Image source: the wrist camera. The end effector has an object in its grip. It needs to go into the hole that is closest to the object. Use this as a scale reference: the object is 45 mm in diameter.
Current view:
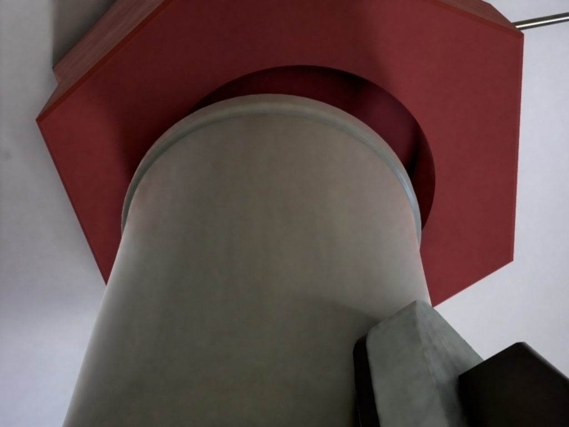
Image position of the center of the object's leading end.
(272, 227)

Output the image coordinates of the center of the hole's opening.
(296, 198)

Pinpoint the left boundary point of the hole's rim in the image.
(158, 209)

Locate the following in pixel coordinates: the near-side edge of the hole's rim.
(287, 65)

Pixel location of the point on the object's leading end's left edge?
(130, 235)

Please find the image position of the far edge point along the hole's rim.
(303, 302)

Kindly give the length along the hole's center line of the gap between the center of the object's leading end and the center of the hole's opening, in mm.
12.1 mm

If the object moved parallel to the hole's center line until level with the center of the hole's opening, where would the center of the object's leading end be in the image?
(270, 187)

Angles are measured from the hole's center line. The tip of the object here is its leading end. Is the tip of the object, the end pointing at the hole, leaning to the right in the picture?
Yes

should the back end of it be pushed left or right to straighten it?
right

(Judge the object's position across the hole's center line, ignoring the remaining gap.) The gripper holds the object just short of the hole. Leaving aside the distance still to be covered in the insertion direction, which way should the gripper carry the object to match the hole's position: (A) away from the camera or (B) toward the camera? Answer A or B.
A

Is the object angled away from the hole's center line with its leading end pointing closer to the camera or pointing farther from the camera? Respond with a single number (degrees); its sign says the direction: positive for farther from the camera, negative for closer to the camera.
3.2

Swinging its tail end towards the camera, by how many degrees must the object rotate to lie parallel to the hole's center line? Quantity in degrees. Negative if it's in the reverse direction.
-3.2
